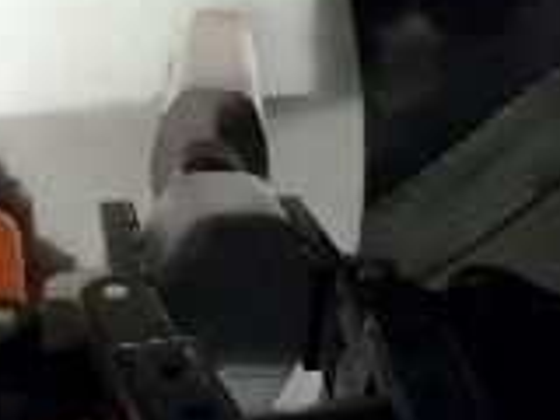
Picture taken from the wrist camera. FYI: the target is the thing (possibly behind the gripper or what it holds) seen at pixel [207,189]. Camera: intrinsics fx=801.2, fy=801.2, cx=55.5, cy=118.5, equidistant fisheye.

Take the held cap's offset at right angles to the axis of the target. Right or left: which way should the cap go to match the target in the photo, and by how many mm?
Left, 2.2 mm

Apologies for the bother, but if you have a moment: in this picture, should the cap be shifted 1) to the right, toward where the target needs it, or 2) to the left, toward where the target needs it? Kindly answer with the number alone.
2

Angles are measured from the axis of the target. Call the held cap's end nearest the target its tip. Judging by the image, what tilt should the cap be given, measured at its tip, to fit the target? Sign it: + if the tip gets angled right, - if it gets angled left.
13°

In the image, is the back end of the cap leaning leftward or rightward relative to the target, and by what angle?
Rightward, 13°

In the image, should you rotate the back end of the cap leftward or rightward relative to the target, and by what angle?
Leftward, 13°
